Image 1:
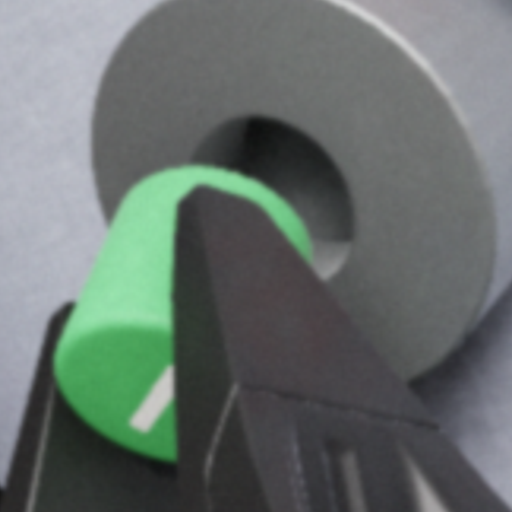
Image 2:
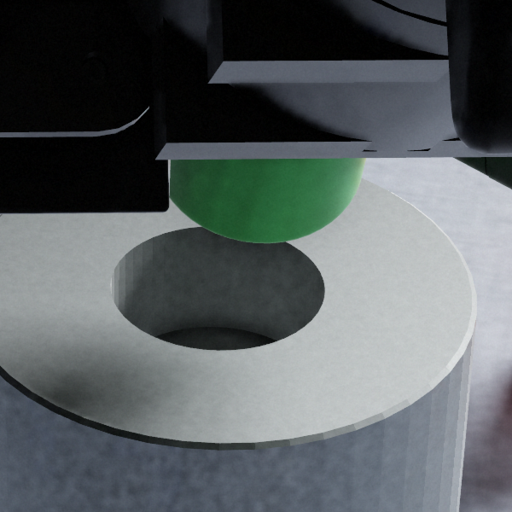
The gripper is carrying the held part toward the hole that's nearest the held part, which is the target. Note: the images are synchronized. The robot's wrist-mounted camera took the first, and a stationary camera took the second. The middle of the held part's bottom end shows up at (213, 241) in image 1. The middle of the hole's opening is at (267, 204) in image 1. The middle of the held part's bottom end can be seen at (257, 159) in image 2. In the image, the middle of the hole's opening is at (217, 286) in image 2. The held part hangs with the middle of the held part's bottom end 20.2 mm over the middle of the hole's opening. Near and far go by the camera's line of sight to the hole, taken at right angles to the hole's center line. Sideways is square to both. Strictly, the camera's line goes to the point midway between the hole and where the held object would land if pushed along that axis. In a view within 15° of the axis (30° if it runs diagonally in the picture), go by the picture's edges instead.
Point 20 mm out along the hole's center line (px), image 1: (198, 260)
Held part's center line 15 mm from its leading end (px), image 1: (186, 317)
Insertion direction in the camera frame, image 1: [0.63, -0.44, 0.64]
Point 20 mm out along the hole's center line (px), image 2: (221, 165)
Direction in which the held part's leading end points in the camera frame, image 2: [-0.04, 0.54, 0.84]
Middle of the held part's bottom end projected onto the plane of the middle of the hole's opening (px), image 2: (252, 282)
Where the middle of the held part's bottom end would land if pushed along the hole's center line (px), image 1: (283, 185)
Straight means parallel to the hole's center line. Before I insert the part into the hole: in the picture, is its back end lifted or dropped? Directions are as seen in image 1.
Dropped
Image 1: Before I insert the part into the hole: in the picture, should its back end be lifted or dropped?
Lifted
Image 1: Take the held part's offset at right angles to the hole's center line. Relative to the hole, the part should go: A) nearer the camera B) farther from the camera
B
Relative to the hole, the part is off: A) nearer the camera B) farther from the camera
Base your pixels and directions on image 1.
A
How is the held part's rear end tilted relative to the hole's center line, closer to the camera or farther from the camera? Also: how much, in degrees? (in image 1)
2° closer
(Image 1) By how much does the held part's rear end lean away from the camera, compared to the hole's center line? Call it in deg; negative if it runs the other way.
-2
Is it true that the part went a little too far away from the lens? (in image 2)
Yes
